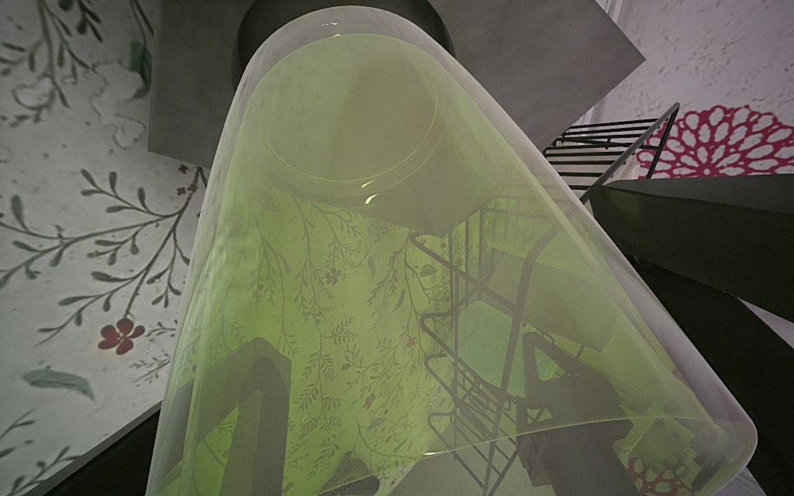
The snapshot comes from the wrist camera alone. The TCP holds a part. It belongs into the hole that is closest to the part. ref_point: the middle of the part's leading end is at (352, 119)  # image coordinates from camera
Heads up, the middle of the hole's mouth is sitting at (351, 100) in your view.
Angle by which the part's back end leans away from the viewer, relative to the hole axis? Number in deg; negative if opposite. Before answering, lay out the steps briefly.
If it were straight, the part would be seen about 34° from end-on
It's seen about 40° from end-on
Its back end leans 40 - 34 = 6° away from the viewer, so its leading end points toward the viewer
Final answer: 6
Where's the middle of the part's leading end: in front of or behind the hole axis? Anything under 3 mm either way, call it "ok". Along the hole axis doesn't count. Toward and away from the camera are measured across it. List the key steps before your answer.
Leading end at (352, 119), hole at (351, 100)
Gap along the axis ≈ 10.7 mm
Pushed straight in, it lands at (350, 99)
Its miss has a component of 1.7 px toward the viewer
Scale that way ≈ 2.96 px/mm
Offset = 1.7 / 2.96 = 0.6 mm
Final answer: ok
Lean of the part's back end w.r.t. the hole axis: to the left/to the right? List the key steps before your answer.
Leading end at (352, 119)
50 mm back along its center line: (389, 266)
If it were straight, that would be at (366, 258)
The difference has a component of 22.6 px to the right
At about 4.52 px/mm, that's 22.6 / 4.52 = 5.0 mm
Its back end leans asin(5.0 / 50) = 6° that way, so its leading end points to the left
Final answer: right
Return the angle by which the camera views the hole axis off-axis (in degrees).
31°
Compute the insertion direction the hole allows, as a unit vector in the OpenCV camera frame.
[-0.14, -0.82, 0.56]
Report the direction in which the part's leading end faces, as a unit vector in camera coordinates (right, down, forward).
[-0.23, -0.85, 0.46]
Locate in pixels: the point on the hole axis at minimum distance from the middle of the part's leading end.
(353, 121)
